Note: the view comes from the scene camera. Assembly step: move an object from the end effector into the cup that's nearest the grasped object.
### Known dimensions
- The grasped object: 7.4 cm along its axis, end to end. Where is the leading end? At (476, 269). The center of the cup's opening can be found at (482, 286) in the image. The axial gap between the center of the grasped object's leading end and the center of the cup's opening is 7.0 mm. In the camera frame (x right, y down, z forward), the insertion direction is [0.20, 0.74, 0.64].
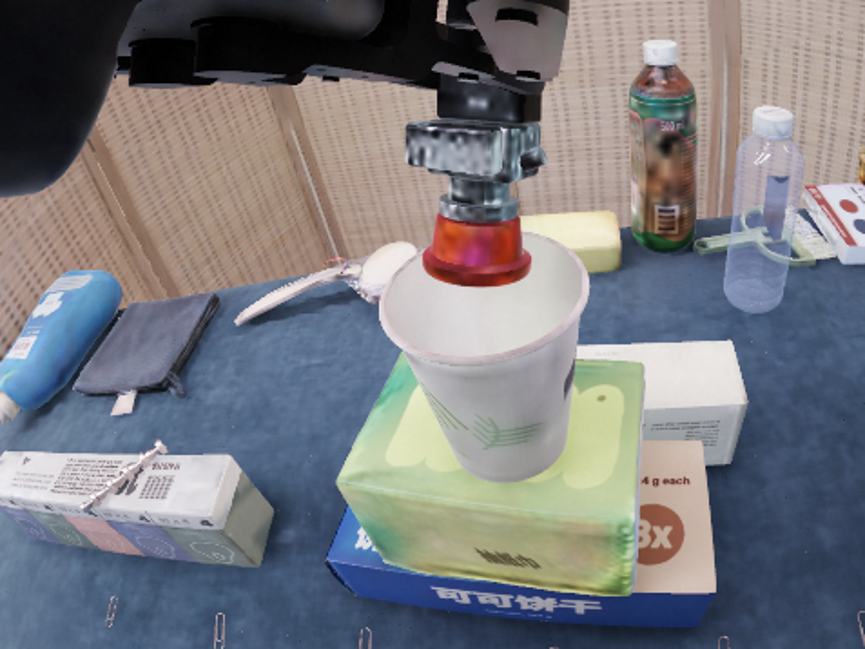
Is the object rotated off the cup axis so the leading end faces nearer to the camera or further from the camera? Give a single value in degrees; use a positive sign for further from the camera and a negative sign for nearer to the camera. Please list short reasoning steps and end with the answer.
If it were straight, the object would be seen about 56° from end-on
It's seen about 70° from end-on
Its rear end leans 70 - 56 = 14° further from the camera, so its leading end points nearer to the camera
Answer: -14
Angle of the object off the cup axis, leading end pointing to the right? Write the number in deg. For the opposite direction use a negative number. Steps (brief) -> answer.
Leading end at (476, 269)
50 mm back along its center line: (481, 121)
If it were straight, that would be at (446, 133)
The difference has a component of 37.2 px to the right
At about 3.29 px/mm, that's 37.2 / 3.29 = 11.3 mm
Its rear end leans asin(11.3 / 50) = 13° that way, so its leading end points to the left
Answer: -13
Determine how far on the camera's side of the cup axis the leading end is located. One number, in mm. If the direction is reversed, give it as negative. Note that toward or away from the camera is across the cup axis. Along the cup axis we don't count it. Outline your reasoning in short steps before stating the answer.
Leading end at (476, 269), cup at (482, 286)
Gap along the axis ≈ 7.0 mm
Pushed straight in, it lands at (480, 285)
Its miss has a component of 1.4 px further from the camera
Scale that way ≈ 1.69 px/mm
Offset = 1.4 / 1.69 = 0.8 mm
Answer: -0.8
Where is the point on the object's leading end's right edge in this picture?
(529, 270)
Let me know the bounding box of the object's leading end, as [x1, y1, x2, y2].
[423, 252, 530, 289]
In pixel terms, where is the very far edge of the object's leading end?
(470, 252)
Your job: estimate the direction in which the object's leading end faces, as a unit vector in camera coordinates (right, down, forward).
[-0.02, 0.89, 0.45]
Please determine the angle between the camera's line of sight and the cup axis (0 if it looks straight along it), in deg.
54
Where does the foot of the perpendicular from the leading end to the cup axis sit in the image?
(478, 270)
